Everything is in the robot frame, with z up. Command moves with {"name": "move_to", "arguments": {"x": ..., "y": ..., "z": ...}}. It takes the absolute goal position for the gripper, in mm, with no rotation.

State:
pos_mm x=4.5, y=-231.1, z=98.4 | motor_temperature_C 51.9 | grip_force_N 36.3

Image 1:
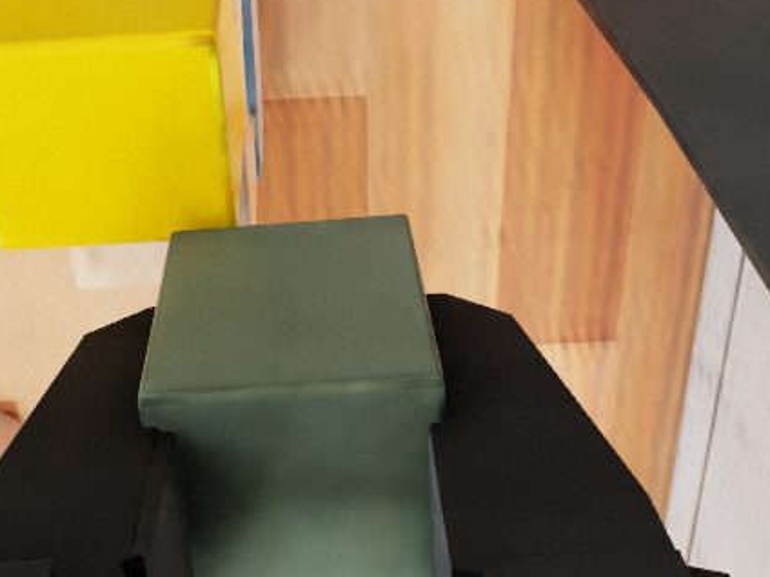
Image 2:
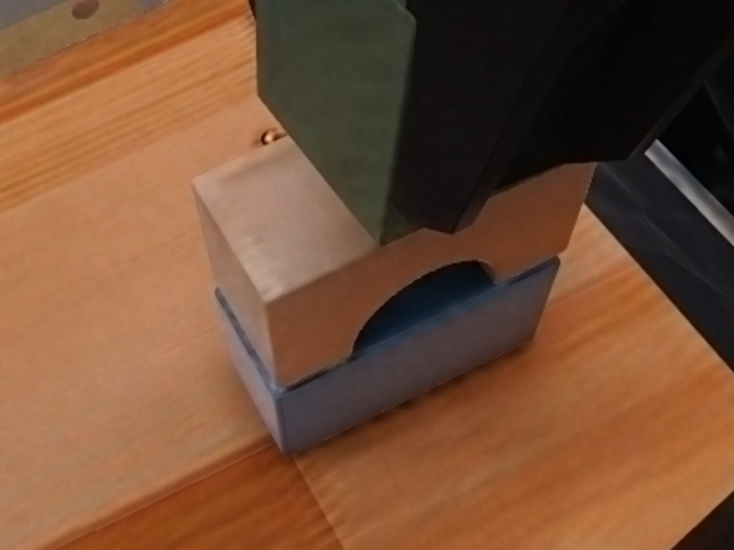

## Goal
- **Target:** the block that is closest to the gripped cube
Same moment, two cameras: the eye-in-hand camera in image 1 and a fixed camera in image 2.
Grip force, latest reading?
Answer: 36.3 N
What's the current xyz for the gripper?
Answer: x=4.5, y=-231.1, z=98.4
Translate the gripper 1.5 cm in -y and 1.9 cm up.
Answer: {"name": "move_to", "arguments": {"x": 4.5, "y": -246.1, "z": 117.4}}
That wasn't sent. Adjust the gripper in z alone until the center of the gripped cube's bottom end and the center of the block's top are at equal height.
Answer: {"name": "move_to", "arguments": {"x": 4.5, "y": -231.1, "z": 66.5}}
